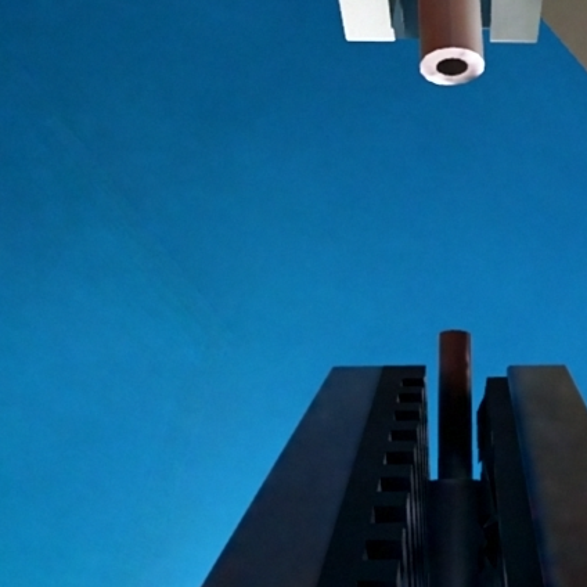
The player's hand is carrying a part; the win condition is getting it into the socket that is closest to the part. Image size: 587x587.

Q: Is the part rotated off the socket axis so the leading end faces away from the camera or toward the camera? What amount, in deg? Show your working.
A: If it were straight, the part would be seen about 76° from end-on
It's seen about 72° from end-on
Its rear end leans 76 - 72 = 4° toward the camera, so its leading end points away from the camera
Final answer: 4° away

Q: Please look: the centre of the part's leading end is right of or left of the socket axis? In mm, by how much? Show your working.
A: Leading end at [454, 331], socket at [452, 65]
Gap along the axis ≈ 27.4 mm
Pushed straight in, it lands at [452, 49]
Its miss has a component of 0.5 px right
Scale that way ≈ 10.09 px/mm
Offset = 0.5 / 10.09 = 0.0 mm
Final answer: 0.0 mm

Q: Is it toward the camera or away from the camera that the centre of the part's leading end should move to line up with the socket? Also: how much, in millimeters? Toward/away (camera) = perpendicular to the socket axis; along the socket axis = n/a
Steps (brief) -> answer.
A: Leading end at [454, 331], socket at [452, 65]
Gap along the axis ≈ 27.4 mm
Pushed straight in, it lands at [452, 49]
Its miss has a component of 16.5 px toward the camera
Scale that way ≈ 6.28 px/mm
Offset = 16.5 / 6.28 = 2.6 mm
Final answer: 2.6 mm away

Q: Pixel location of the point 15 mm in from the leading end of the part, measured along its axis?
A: [455, 484]

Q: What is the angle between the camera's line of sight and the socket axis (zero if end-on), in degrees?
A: 59

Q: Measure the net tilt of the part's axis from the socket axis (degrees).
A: 4
